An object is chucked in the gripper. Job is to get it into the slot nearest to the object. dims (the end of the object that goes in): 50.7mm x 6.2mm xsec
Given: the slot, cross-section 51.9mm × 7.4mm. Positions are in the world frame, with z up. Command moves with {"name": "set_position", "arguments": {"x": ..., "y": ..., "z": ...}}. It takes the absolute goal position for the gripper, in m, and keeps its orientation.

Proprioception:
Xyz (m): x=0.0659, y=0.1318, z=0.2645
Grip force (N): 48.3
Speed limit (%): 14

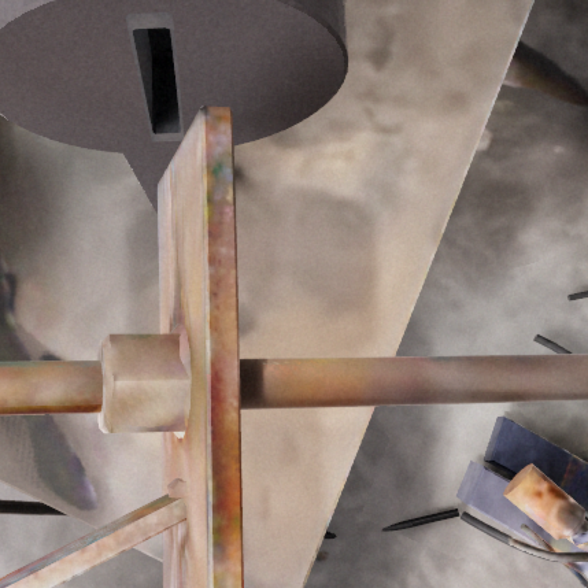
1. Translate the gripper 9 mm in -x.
{"name": "set_position", "arguments": {"x": 0.0569, "y": 0.1318, "z": 0.2645}}

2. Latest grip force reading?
48.3 N
